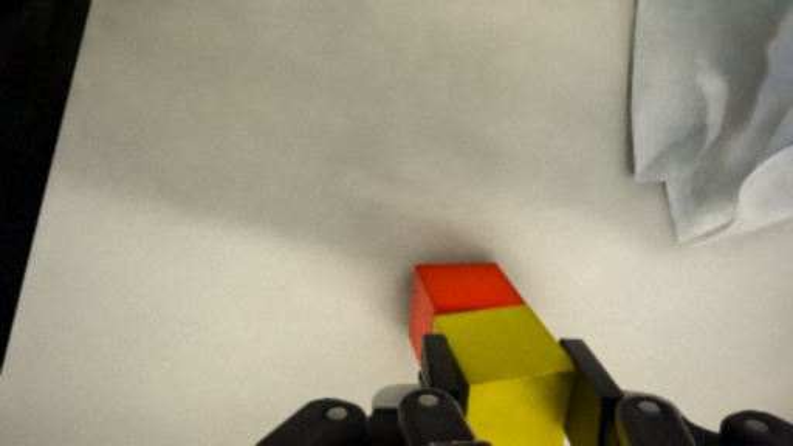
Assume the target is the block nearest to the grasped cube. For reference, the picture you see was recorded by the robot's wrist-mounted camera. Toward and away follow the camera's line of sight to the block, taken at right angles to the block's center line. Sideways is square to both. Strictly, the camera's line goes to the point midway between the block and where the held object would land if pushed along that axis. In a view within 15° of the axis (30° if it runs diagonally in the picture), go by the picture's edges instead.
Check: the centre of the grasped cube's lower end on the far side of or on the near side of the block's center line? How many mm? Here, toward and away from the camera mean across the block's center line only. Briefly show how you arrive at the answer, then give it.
Leading end at [477, 351], block at [478, 349]
Gap along the axis ≈ 3.8 mm
Pushed straight on, it lands at [473, 343]
Its miss has a component of 7.0 px to the near side
Scale that way ≈ 2.58 px/mm
Offset = 7.0 / 2.58 = 2.7 mm
So: near side, 2.7 mm
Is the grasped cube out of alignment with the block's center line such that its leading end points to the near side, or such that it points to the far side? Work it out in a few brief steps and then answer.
If it were straight, the grasped cube would be seen about 40° from end-on
It's seen about 44° from end-on
Its rear end leans 44 - 40 = 4° to the far side, so its leading end points to the near side
So: near side
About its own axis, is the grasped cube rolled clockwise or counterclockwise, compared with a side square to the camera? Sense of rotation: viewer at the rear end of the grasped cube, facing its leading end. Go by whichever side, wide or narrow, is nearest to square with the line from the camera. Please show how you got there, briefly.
Across its leading end, its midline runs from [430, 357] to [522, 344]
Square to the camera, that would run from [435, 375] to [519, 327]
So it's rolled about 28° clockwise
So: clockwise
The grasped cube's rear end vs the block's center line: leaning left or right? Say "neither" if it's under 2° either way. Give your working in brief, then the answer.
Leading end at [477, 351]
20 mm back along its center line: [503, 396]
If it were straight, that would be at [500, 394]
The difference has a component of 1.0 px right
At about 3.7 px/mm, that's 1.0 / 3.7 = 0.3 mm
Its rear end leans asin(0.3 / 20) = 1° that way, so its leading end points left
So: neither
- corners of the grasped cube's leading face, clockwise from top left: [433, 315], [528, 303], [517, 383], [428, 397]
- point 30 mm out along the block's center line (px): [514, 415]
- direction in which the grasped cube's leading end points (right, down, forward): [-0.24, -0.43, 0.87]
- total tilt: 4°
